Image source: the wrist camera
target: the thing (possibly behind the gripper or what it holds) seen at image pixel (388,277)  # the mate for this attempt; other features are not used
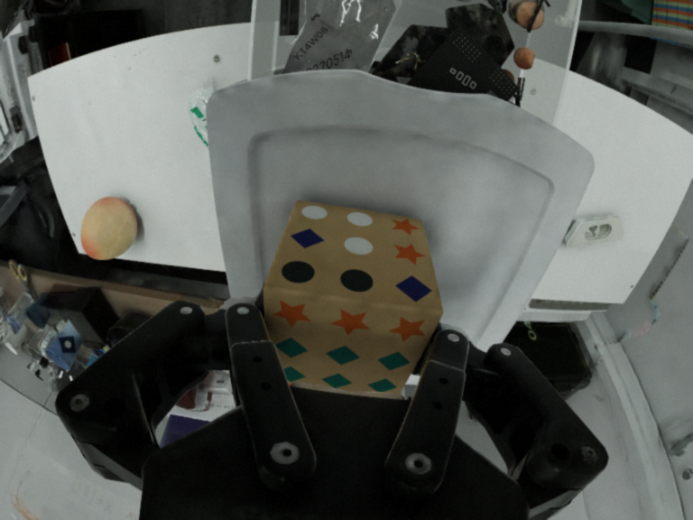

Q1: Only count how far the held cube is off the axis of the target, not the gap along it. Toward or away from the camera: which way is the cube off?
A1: Toward the camera

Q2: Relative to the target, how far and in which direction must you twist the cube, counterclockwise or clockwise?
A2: Twist it 2° counterclockwise.

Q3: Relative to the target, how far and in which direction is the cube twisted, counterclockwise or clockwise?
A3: It's twisted 2° clockwise.

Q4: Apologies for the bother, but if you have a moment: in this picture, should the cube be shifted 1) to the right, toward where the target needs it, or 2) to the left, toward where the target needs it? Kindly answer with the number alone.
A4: 1

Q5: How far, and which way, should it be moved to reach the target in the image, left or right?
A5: 19 mm right
